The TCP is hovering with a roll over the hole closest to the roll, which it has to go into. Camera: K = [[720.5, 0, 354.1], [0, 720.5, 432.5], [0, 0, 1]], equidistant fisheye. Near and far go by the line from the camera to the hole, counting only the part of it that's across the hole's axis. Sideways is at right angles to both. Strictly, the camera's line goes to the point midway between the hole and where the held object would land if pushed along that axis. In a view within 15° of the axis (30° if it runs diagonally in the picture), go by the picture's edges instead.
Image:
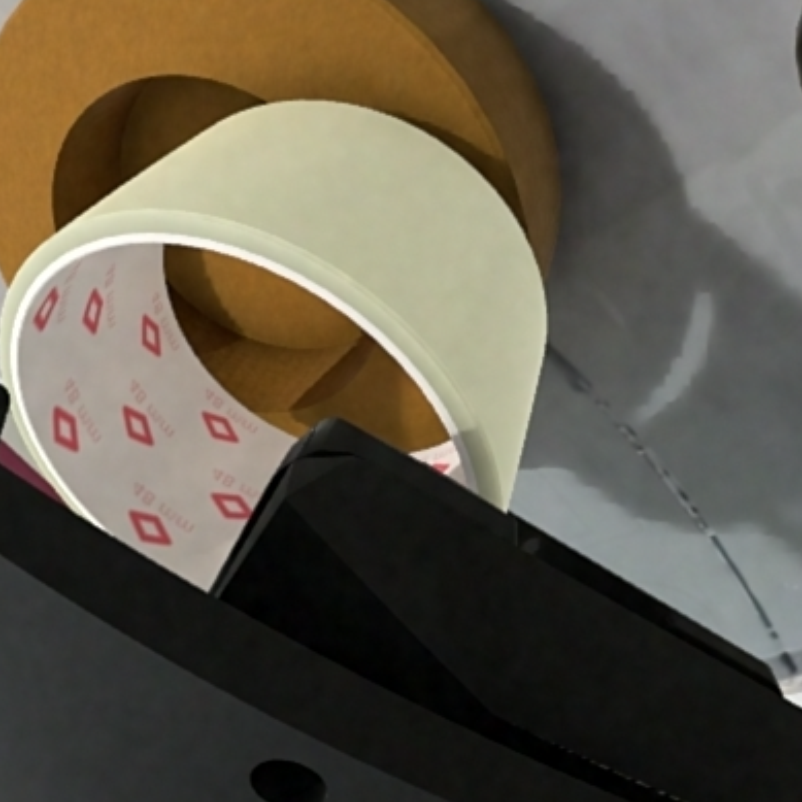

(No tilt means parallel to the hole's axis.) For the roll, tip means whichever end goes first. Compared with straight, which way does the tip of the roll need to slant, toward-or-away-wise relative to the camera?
Toward the camera
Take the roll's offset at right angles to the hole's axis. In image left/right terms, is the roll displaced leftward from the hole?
No
